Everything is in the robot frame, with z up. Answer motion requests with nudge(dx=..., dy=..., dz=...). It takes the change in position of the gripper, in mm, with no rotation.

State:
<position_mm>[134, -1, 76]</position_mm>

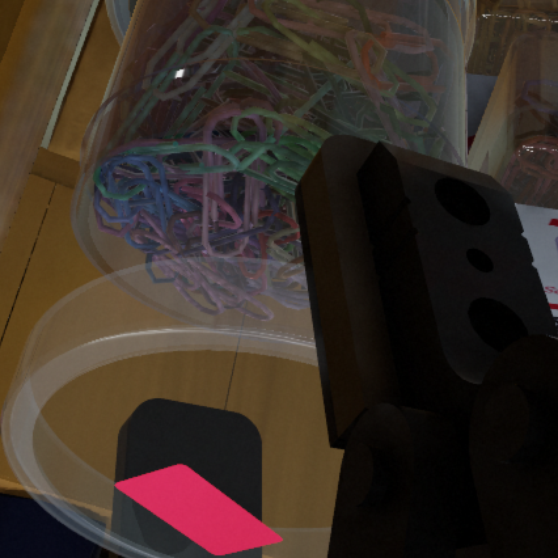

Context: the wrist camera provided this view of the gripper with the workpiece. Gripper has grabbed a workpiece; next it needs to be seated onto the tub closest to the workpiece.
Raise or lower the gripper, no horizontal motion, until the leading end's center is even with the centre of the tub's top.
nudge(dx=0, dy=0, dz=-28)
